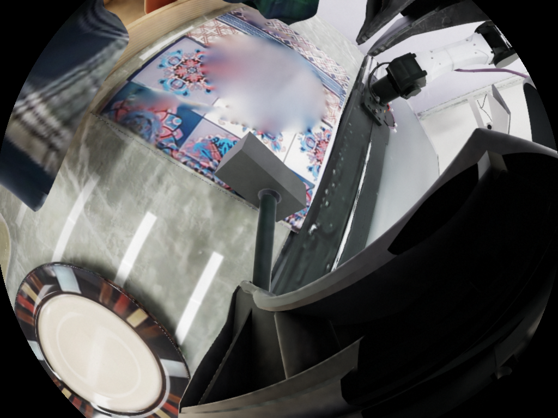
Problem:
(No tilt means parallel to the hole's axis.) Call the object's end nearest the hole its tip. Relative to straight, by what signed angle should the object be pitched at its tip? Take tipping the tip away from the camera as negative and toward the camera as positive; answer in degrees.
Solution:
+8°
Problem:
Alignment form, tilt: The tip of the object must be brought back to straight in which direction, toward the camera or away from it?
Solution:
The tip must be brought back 8° toward the camera.
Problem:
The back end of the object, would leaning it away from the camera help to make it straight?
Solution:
Yes
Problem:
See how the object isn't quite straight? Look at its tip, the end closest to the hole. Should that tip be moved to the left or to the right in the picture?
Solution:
Right
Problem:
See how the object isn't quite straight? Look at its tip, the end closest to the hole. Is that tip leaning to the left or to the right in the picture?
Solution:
Left
